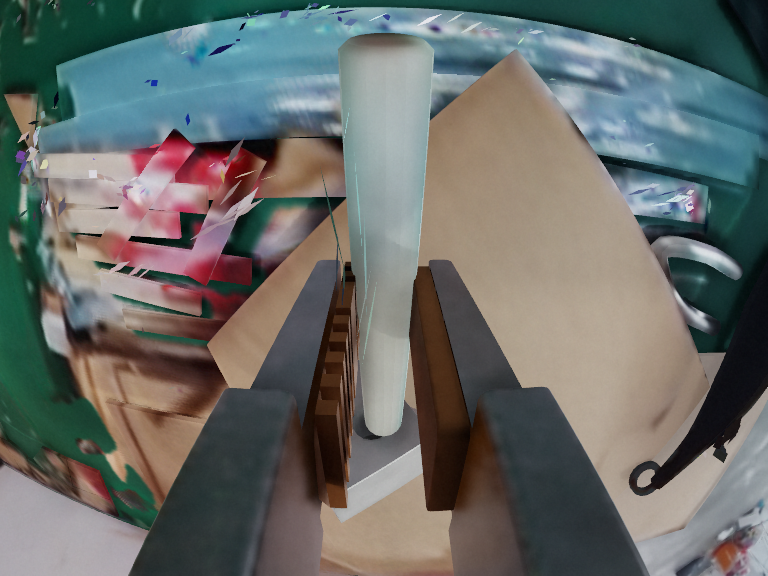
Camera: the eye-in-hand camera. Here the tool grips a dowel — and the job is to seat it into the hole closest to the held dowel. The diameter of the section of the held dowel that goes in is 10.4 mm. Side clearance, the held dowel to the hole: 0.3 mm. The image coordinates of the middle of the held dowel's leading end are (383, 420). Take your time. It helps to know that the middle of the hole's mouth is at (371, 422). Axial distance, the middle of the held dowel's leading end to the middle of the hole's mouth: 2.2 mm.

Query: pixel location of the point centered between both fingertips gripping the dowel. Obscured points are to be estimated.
(384, 300)
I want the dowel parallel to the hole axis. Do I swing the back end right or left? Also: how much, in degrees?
0 degrees
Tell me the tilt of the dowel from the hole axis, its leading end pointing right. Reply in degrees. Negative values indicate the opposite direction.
0
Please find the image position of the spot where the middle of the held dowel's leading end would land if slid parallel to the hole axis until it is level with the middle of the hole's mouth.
(383, 423)
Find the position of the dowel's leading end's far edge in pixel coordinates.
(382, 404)
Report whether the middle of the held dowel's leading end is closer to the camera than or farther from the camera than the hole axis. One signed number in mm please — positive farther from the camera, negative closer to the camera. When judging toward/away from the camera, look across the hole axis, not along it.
-0.6
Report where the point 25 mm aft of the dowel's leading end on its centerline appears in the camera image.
(383, 379)
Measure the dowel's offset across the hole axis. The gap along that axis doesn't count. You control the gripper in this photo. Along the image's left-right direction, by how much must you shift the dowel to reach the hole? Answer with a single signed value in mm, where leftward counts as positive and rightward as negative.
+3.5 mm
